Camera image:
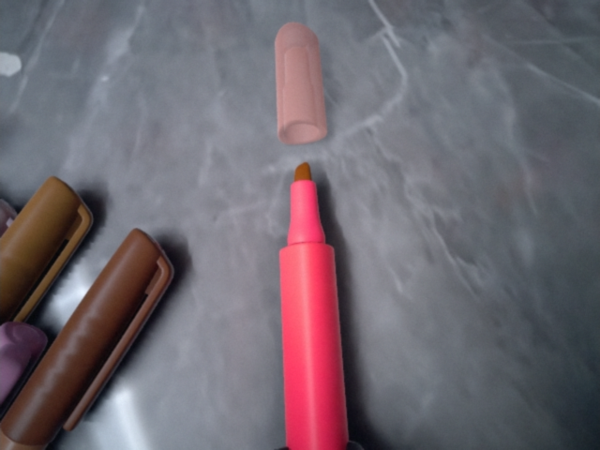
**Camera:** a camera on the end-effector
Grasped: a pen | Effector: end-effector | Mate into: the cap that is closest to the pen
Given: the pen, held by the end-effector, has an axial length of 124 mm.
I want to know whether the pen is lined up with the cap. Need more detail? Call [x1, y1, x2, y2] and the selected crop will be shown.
[220, 80, 390, 250]
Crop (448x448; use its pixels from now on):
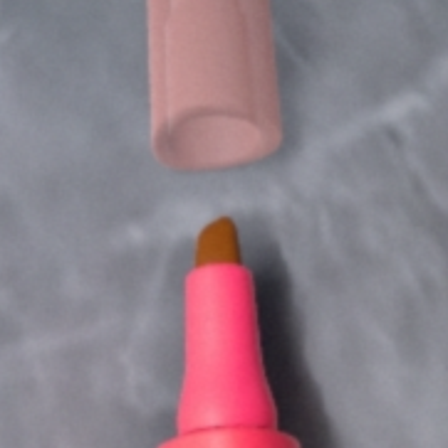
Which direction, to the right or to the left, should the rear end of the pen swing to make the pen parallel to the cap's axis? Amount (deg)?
0 degrees
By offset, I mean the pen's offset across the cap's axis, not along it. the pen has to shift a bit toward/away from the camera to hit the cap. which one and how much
away, 2 mm
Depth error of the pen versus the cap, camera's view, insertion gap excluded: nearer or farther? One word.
nearer
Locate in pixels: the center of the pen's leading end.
(219, 216)
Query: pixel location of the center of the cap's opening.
(213, 141)
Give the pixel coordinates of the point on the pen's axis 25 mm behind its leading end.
(231, 430)
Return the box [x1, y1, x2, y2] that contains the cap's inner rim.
[169, 117, 258, 162]
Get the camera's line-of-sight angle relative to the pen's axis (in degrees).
64 degrees
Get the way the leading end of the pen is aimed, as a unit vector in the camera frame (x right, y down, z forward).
[-0.05, -0.96, 0.27]
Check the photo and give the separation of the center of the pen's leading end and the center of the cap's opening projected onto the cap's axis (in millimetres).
11 mm
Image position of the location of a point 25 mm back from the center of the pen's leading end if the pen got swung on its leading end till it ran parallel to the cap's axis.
(233, 430)
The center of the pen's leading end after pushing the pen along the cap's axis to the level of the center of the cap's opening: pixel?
(214, 131)
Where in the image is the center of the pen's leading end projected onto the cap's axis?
(219, 224)
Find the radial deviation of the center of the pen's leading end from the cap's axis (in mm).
2 mm
